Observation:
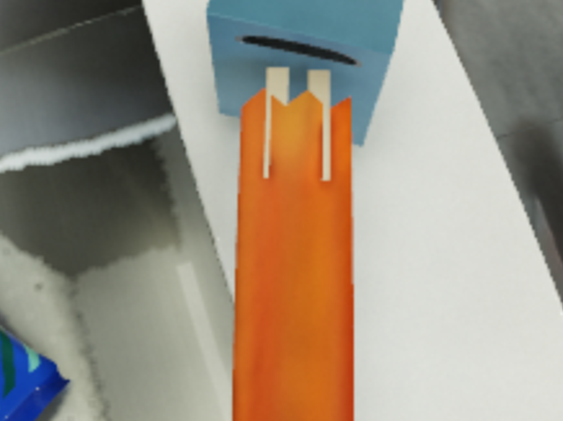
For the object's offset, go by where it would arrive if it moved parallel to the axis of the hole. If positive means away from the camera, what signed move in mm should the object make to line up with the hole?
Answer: -8.6 mm
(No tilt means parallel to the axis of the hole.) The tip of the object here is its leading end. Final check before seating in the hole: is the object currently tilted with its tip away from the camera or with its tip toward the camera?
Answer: It is tilted with its tip 2° away from the camera.
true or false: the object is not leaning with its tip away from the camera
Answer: false
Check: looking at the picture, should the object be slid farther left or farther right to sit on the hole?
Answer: Farther left
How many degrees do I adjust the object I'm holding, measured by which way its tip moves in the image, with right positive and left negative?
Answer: 12°
